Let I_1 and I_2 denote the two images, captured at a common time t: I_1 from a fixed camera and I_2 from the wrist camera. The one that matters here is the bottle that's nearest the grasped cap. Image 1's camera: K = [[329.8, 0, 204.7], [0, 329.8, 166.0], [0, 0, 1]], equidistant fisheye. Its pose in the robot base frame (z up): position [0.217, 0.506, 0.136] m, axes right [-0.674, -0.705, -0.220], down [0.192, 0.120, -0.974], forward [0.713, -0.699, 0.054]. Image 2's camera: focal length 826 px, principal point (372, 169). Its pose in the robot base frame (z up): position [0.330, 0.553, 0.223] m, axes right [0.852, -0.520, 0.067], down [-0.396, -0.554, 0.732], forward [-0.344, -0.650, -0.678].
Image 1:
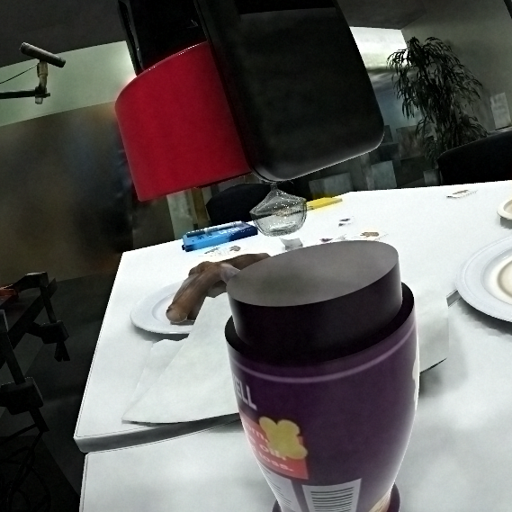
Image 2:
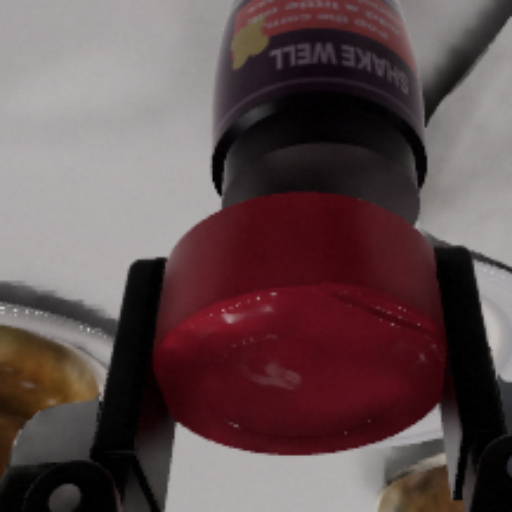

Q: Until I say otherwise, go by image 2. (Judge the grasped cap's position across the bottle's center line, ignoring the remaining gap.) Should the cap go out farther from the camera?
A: Yes

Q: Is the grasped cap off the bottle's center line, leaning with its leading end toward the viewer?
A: no

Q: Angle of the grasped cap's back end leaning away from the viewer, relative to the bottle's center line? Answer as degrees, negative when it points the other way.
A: -3
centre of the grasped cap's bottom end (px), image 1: (253, 169)
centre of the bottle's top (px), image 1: (311, 267)
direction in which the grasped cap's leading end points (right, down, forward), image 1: [0.27, 0.96, -0.04]
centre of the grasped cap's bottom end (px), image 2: (303, 286)
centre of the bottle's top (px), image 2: (321, 212)
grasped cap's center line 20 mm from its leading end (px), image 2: (304, 383)
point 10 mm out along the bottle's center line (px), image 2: (322, 250)
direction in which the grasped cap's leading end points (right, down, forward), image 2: [-0.07, -0.69, 0.72]
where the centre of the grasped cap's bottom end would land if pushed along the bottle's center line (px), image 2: (302, 180)
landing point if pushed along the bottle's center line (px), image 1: (278, 284)

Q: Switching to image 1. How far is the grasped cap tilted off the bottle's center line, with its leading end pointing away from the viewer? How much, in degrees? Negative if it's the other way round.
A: +1

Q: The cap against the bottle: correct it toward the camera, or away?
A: away

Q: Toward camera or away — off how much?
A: 8 mm toward the camera.
